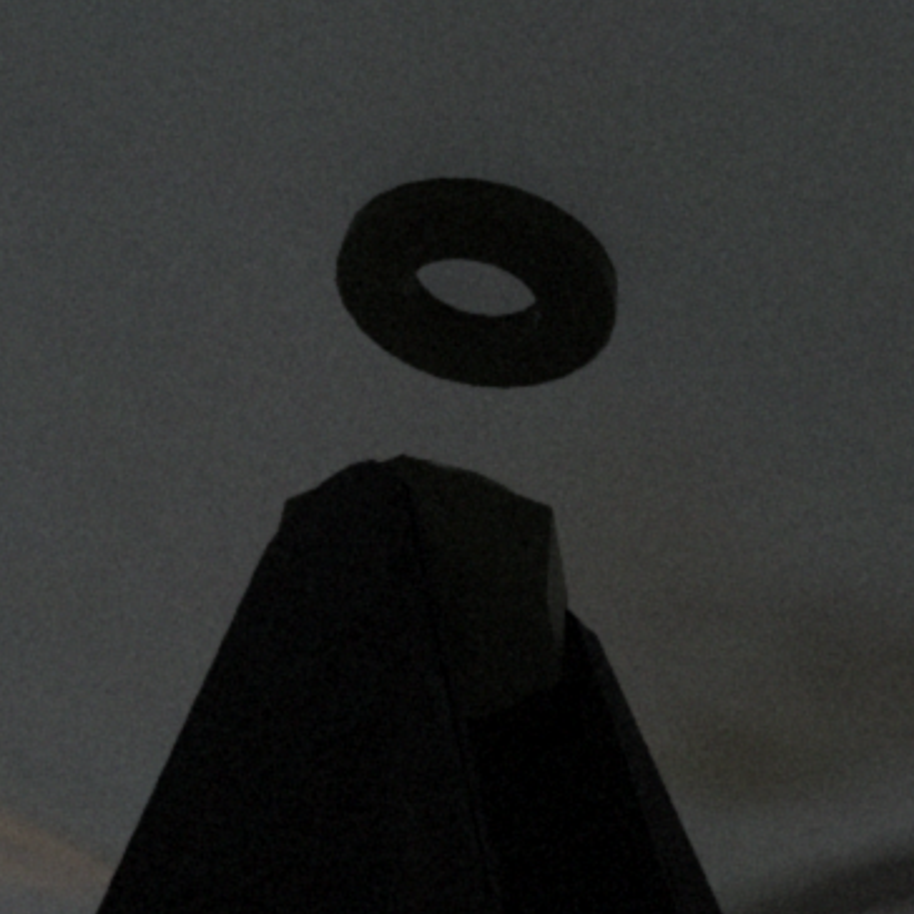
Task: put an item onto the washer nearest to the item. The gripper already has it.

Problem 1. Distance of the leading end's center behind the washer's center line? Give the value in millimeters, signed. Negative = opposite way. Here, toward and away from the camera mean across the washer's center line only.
2
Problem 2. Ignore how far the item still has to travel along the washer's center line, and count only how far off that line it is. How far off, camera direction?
2 mm too far from the camera.
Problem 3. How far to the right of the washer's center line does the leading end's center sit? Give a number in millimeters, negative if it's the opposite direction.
1
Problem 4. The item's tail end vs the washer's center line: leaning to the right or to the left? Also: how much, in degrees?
3° right
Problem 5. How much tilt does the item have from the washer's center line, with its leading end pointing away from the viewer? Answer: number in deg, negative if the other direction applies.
4
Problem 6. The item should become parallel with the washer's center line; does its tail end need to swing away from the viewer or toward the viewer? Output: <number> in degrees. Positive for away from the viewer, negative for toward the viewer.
4
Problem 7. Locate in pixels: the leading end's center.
x=430, y=534
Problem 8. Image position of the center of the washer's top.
x=471, y=305
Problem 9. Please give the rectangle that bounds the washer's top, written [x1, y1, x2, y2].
[335, 206, 615, 391]
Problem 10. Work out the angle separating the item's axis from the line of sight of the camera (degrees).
58
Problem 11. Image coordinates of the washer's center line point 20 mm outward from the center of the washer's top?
x=401, y=622
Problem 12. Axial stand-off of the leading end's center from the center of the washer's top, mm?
14 mm
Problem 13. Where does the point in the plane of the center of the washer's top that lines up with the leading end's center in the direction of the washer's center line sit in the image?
x=476, y=322
